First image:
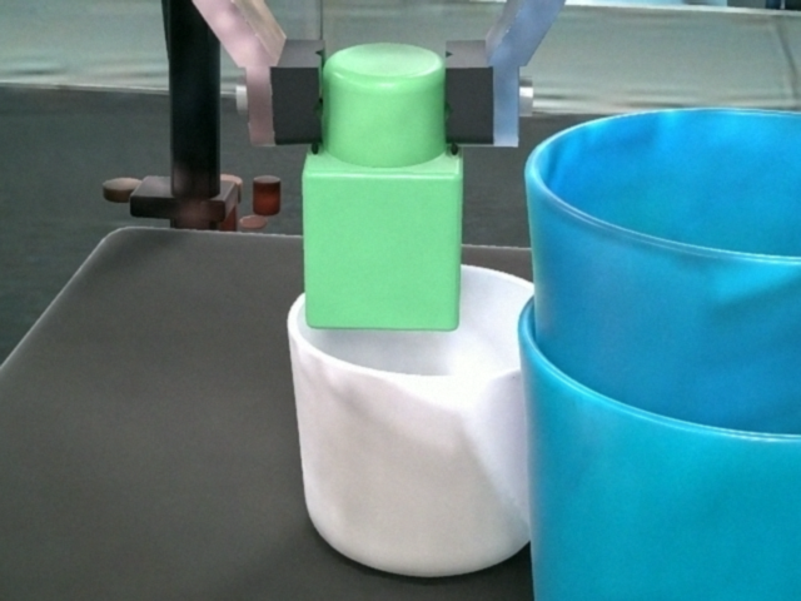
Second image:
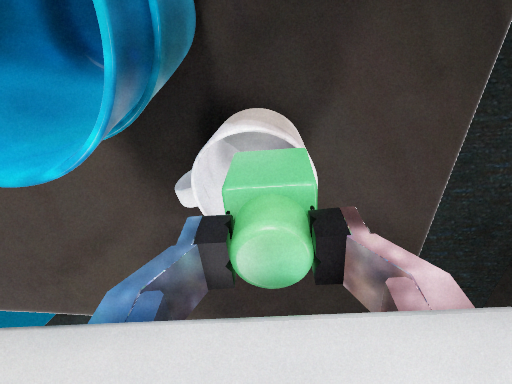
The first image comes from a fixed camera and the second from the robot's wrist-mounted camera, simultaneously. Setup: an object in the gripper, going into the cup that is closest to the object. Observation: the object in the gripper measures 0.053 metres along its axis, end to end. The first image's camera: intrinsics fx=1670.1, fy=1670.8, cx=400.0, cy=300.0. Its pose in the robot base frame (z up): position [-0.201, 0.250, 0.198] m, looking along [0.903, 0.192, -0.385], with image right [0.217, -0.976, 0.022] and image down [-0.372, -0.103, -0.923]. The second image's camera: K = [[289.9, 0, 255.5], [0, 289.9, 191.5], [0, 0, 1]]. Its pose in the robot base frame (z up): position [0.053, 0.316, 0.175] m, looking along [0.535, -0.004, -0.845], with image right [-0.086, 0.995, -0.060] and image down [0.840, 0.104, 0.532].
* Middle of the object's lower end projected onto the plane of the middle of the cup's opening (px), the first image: (384, 332)
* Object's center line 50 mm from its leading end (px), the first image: (385, 73)
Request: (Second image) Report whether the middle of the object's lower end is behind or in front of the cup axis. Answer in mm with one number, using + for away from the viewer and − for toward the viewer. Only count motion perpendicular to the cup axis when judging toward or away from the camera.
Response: -9.7
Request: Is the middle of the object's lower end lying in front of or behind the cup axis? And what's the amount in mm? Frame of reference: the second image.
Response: In front, 9.7 mm
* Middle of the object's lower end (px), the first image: (385, 297)
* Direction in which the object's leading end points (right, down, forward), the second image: [0.05, -0.46, 0.88]
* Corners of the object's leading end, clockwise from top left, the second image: (233, 151), (306, 146), (307, 210), (241, 213)
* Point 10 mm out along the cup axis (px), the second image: (251, 200)
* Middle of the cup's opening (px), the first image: (432, 319)
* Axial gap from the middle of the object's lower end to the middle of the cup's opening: 8.2 mm
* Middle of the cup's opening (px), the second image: (252, 189)
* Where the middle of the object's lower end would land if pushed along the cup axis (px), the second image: (272, 173)
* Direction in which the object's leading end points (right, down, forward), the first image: [-0.01, 0.89, 0.46]
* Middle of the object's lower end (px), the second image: (272, 182)
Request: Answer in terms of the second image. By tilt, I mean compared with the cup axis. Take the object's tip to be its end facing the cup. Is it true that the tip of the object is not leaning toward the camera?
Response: Yes
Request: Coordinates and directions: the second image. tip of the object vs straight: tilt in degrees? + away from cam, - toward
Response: +5°
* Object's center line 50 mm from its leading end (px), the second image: (271, 254)
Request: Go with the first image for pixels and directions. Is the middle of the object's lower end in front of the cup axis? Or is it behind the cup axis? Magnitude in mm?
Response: In front, 8.0 mm
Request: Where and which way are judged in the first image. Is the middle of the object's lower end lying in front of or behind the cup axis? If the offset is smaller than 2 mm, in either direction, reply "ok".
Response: In front
